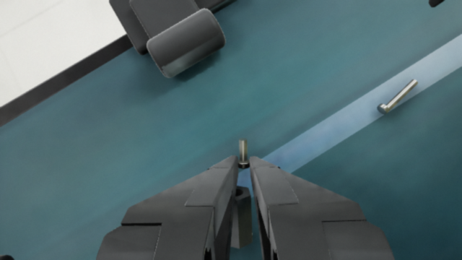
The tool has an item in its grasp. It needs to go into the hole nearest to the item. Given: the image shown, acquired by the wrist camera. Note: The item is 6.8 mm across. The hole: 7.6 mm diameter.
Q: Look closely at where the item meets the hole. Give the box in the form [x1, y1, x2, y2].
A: [190, 110, 290, 210]
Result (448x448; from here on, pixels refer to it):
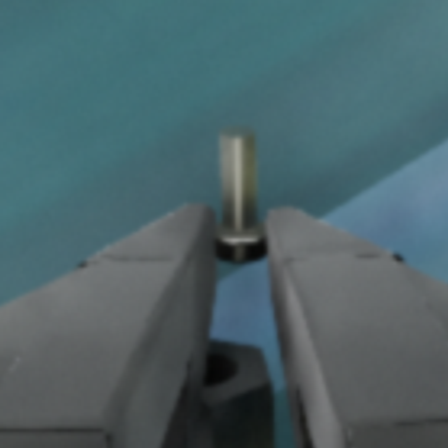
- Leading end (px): [241, 252]
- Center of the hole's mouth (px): [204, 369]
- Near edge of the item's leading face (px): [242, 265]
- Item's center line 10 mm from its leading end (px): [239, 170]
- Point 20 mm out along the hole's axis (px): [195, 200]
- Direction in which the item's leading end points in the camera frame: [0.04, 0.95, 0.30]
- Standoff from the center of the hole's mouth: 10 mm
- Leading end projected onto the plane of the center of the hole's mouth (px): [245, 334]
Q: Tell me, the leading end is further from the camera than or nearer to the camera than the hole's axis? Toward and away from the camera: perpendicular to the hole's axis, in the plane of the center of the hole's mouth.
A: Further
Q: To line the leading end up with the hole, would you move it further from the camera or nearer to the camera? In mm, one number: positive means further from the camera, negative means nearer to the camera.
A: -8
